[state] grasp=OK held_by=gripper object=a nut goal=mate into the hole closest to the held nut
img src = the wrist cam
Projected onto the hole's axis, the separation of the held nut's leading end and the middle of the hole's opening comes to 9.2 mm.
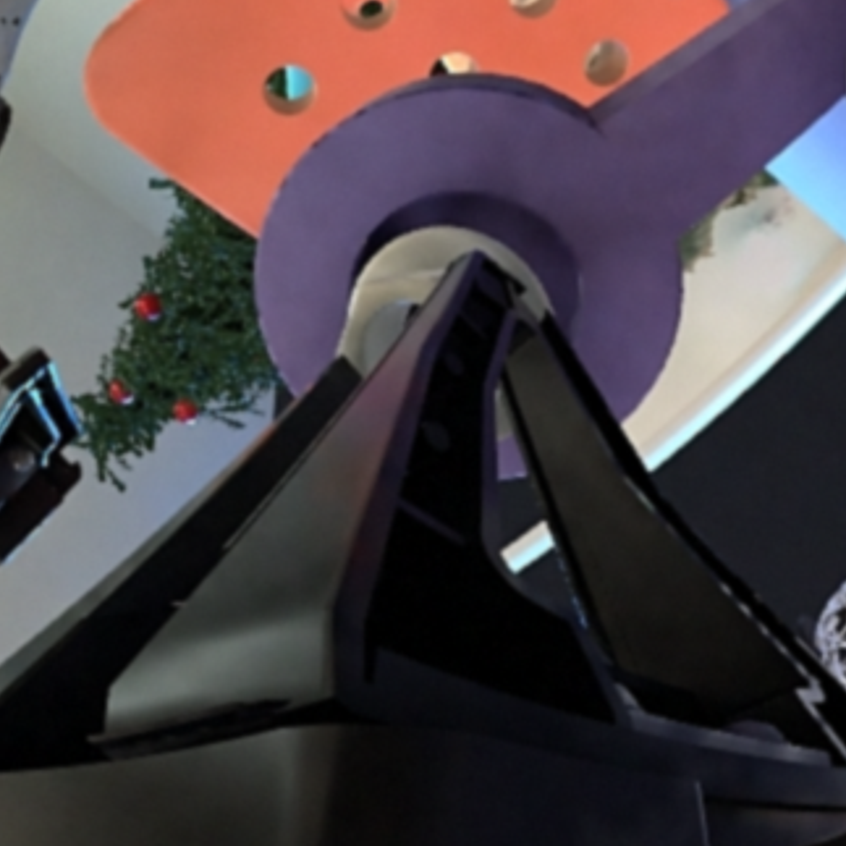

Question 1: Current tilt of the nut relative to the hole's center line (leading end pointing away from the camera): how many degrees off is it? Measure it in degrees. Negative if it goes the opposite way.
6
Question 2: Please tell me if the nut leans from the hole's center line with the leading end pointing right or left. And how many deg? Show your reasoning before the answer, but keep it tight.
Leading end at [451, 337]
10 mm back along its center line: [417, 353]
If it were straight, that would be at [445, 367]
The difference has a component of 30.1 px left
At about 7.49 px/mm, that's 30.1 / 7.49 = 4.0 mm
Its tail end leans asin(4.0 / 10) = 24° that way, so its leading end points right
So: right, 24 deg
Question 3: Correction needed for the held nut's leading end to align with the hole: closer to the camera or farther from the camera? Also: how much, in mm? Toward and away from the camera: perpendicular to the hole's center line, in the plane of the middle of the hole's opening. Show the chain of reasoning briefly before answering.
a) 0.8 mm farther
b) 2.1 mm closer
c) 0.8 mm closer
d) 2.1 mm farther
Leading end at [451, 337], hole at [464, 303]
Gap along the axis ≈ 9.2 mm
Pushed straight in, it lands at [456, 314]
Its miss has a component of 12.6 px farther from the camera
Scale that way ≈ 5.88 px/mm
Offset = 12.6 / 5.88 = 2.1 mm
So: b
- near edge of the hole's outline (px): [486, 191]
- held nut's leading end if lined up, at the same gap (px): [460, 326]
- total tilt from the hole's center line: 24 deg
